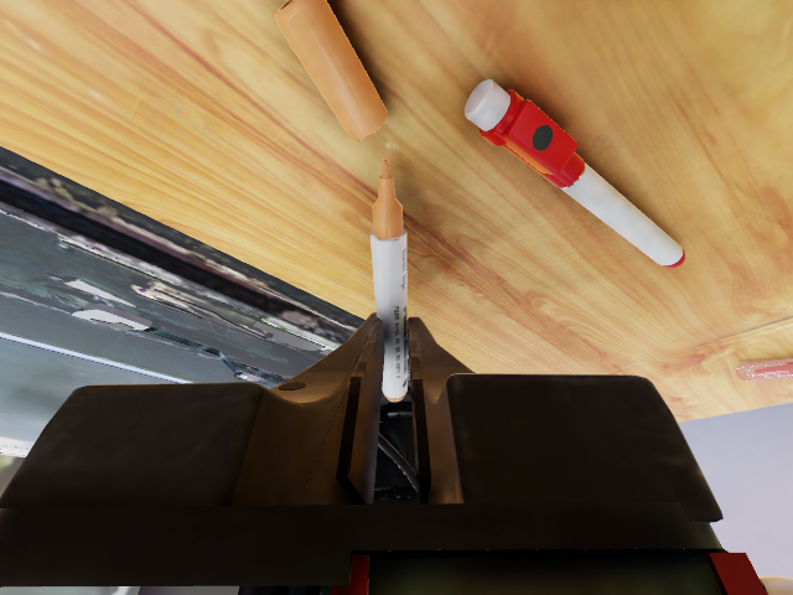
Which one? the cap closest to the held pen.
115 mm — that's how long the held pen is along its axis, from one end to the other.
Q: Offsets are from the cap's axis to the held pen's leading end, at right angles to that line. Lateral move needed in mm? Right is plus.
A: 1.1 mm
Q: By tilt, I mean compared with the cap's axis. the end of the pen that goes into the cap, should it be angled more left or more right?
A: left
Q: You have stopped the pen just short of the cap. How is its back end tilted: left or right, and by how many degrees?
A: Left, 30°
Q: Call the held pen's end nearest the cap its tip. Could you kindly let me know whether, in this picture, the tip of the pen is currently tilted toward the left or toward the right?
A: The tip is tilted toward the right.
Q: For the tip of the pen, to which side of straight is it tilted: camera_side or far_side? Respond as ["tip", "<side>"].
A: ["tip", "far_side"]
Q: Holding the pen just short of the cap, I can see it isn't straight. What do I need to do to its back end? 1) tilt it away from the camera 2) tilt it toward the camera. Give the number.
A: 1
